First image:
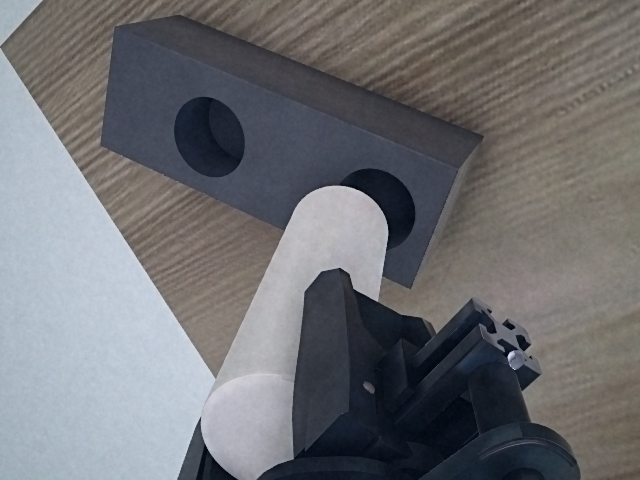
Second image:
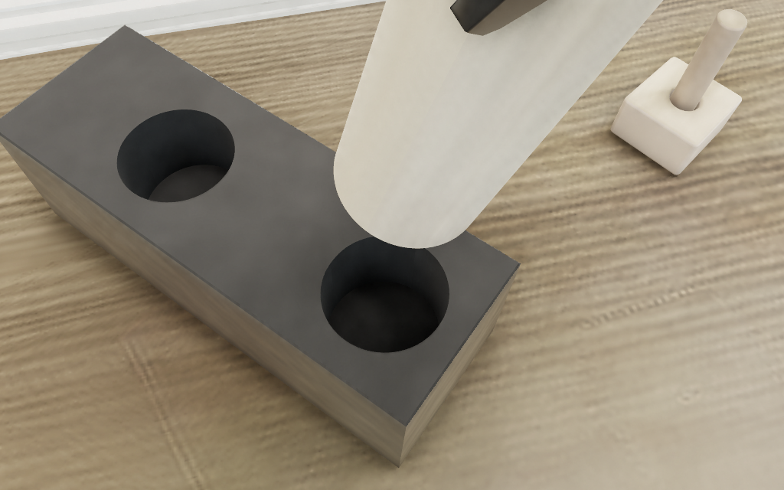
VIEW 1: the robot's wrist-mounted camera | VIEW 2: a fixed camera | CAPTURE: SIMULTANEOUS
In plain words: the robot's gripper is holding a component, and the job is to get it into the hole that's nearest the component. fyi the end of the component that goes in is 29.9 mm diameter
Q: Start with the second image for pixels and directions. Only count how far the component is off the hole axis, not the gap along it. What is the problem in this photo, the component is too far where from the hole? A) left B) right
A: B

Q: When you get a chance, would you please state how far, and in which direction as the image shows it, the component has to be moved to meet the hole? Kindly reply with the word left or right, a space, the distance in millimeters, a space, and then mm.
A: left 3.6 mm

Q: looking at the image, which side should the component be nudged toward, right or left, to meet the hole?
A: left

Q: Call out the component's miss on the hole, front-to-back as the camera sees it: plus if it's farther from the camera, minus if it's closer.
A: +6.5 mm

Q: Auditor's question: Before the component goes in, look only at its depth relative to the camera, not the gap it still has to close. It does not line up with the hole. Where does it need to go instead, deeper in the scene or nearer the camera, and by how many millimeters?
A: Nearer the camera, 6.5 mm

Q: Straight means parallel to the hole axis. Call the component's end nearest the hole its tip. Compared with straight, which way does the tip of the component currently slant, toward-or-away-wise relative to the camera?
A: Away from the camera

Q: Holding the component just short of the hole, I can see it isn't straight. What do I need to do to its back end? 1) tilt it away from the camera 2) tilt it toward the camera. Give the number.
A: 1

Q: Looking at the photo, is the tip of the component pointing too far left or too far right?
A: It's pointing too far left.

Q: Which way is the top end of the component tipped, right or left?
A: It's tipped right.
